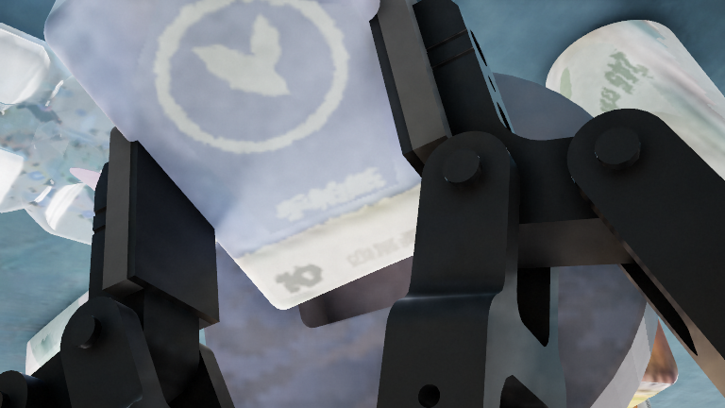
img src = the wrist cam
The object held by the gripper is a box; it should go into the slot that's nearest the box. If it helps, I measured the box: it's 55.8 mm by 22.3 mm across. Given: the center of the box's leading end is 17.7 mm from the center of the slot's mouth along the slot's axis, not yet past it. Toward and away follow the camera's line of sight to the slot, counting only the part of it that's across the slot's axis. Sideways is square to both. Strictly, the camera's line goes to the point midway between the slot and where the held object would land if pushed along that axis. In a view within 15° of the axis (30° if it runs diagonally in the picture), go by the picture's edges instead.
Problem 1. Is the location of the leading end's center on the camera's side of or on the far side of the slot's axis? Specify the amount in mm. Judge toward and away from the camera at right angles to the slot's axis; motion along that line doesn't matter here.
camera's side, 7 mm
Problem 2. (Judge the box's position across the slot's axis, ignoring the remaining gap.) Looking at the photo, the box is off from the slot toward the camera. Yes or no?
Yes
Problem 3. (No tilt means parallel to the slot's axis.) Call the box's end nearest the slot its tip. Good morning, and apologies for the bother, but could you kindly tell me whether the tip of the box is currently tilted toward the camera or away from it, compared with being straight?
Toward
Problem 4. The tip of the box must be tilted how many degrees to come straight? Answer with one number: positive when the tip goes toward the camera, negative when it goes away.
-20.2°
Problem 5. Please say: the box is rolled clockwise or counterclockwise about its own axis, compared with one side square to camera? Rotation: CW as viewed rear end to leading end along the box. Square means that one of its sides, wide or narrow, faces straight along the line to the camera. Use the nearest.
clockwise
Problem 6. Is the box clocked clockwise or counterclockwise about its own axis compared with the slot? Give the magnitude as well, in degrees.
counterclockwise, 0.7°
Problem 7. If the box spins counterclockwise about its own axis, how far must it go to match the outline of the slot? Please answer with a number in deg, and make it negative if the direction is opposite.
-0.7
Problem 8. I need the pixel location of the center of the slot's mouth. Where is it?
(404, 250)
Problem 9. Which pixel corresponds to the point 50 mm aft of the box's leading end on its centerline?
(254, 55)
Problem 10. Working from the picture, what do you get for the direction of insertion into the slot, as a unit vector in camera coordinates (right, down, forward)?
[0.36, 0.50, 0.78]
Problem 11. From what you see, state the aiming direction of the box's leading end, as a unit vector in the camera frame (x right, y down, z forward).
[0.48, 0.70, 0.52]
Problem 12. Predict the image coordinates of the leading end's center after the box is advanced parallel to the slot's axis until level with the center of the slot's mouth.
(409, 276)
